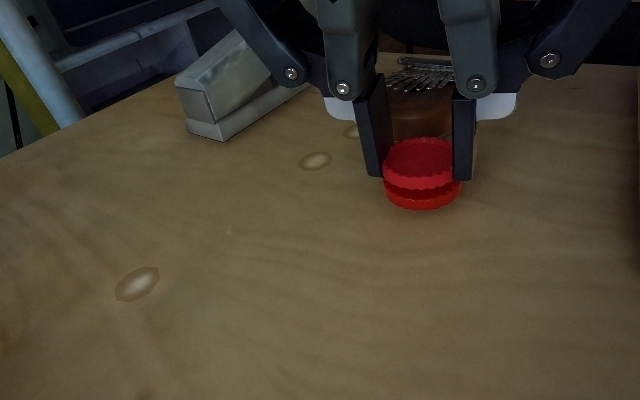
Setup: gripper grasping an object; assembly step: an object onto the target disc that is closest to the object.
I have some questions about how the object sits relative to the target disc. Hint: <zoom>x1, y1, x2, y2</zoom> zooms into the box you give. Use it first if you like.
<zoom>350, 100, 520, 270</zoom>
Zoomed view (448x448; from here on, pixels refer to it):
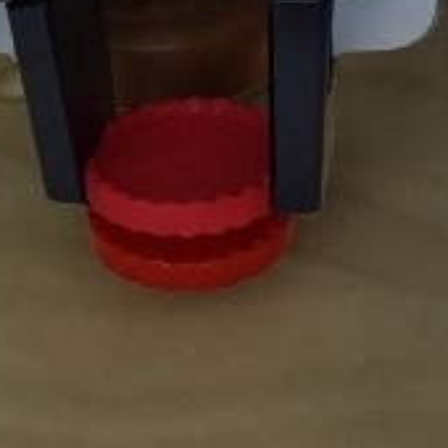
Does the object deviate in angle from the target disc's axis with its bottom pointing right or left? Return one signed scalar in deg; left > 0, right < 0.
-0.6
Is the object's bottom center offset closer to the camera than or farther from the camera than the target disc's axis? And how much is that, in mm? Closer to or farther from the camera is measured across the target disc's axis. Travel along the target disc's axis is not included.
0.3 mm closer
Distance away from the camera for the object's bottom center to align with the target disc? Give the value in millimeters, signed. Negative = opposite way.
0.3
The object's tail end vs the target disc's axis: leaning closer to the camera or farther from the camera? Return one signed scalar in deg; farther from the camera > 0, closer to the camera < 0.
1.4
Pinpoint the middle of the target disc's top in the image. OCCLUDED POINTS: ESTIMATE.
[187, 200]
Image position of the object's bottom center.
[186, 179]
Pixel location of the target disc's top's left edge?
[86, 205]
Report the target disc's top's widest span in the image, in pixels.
206
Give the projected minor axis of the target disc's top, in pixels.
115
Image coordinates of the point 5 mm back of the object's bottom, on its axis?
[185, 152]
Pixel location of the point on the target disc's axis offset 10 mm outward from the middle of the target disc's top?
[185, 147]
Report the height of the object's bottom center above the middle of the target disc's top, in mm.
4.2
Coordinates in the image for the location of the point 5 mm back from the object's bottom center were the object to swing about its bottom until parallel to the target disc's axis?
[185, 152]
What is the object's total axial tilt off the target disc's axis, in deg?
1.5
